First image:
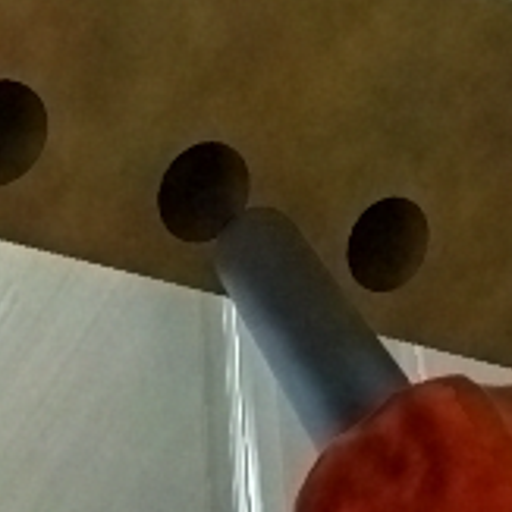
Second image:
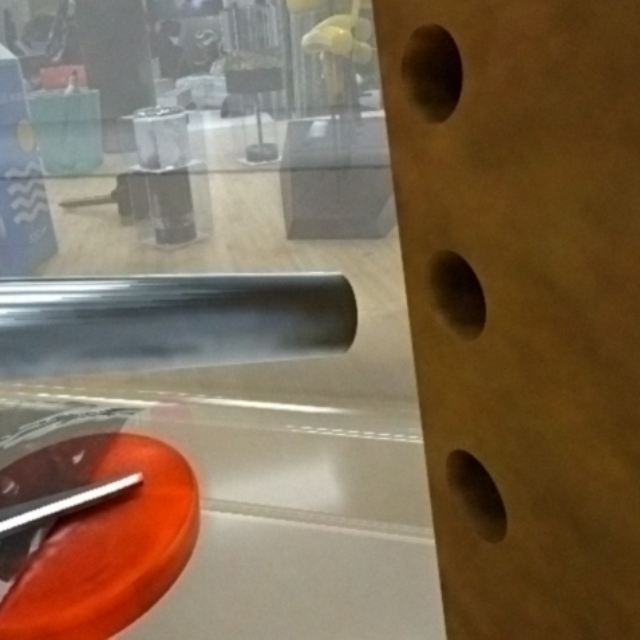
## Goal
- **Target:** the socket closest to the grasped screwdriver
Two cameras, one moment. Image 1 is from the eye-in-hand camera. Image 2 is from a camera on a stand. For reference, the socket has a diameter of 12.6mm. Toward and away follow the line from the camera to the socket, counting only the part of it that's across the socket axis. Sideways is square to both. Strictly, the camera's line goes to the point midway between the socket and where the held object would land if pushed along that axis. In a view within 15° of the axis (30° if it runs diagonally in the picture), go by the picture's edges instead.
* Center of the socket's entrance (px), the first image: (204, 192)
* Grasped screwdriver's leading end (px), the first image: (255, 249)
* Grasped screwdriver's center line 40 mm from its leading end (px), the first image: (392, 460)
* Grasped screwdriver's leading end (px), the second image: (340, 312)
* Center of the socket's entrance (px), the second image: (453, 295)
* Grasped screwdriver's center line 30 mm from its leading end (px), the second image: (79, 325)
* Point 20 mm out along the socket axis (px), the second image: (319, 334)
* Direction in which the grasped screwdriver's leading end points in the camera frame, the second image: [0.93, 0.02, 0.36]
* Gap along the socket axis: 17 mm
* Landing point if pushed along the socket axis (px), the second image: (452, 281)
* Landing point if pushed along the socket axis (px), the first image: (191, 187)

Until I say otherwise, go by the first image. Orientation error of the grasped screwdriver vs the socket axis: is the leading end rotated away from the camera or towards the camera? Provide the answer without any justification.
Away

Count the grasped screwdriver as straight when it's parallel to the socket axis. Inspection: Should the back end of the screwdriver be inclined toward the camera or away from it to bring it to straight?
The back end should be inclined 9° away from the camera.

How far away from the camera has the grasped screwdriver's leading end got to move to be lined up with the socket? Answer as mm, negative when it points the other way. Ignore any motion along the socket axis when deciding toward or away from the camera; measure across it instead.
2

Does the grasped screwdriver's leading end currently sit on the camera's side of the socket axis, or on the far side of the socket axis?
Camera's side

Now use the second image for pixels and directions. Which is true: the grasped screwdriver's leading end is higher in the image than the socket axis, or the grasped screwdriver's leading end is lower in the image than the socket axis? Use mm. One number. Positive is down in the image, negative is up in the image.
-2

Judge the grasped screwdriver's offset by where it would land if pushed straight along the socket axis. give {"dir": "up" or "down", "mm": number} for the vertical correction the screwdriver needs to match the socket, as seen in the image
{"dir": "down", "mm": 2}

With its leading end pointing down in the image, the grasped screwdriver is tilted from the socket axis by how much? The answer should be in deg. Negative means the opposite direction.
11

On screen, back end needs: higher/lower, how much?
Lower, 11°
